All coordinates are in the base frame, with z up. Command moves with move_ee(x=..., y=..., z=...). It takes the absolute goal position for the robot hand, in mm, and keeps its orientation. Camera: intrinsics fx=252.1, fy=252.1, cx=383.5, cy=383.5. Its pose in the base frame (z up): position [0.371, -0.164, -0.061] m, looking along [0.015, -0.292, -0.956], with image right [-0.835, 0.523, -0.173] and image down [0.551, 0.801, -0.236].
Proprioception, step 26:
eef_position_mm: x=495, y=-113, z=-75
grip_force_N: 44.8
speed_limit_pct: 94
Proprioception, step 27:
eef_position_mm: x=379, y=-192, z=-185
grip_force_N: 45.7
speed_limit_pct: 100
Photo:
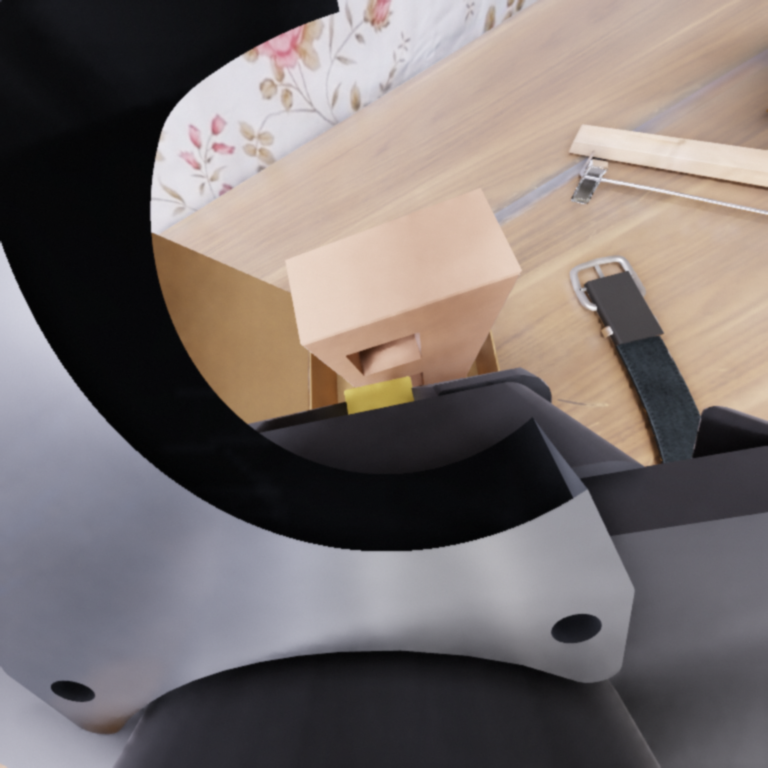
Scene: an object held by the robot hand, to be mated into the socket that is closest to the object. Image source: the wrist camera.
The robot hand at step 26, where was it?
x=495, y=-113, z=-75
